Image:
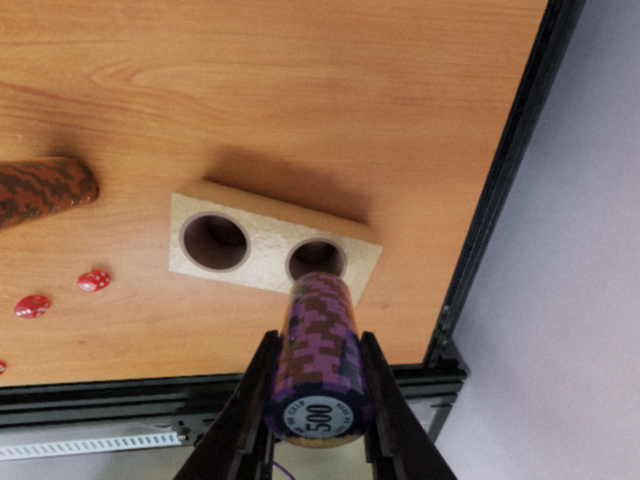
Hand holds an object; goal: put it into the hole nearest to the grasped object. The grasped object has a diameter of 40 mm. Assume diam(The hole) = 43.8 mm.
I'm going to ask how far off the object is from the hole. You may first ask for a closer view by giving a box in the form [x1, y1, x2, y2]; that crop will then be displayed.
[230, 200, 510, 480]
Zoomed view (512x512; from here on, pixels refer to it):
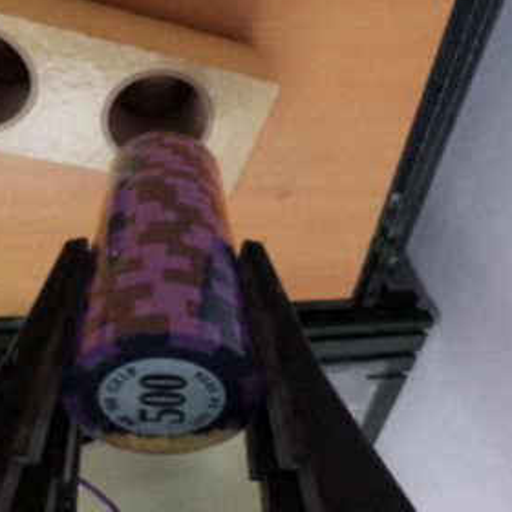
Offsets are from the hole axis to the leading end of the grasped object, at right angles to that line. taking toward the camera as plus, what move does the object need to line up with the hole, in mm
+1.8 mm
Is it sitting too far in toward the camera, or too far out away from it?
Too far out away from it
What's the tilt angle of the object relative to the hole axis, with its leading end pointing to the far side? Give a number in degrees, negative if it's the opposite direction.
2.3
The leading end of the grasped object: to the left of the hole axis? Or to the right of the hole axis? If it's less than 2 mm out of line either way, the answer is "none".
none
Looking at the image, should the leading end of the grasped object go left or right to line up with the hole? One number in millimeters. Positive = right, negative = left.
0.6
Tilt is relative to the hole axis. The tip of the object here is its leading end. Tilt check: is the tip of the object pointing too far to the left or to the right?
right
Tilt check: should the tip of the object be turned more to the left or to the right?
left
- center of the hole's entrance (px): (158, 121)
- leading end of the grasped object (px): (164, 179)
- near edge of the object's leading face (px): (158, 131)
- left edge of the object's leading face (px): (109, 184)
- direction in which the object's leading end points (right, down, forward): [0.01, -0.39, 0.92]
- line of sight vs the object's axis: 37.6 degrees
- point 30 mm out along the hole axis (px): (163, 163)
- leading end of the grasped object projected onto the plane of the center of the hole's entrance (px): (157, 124)
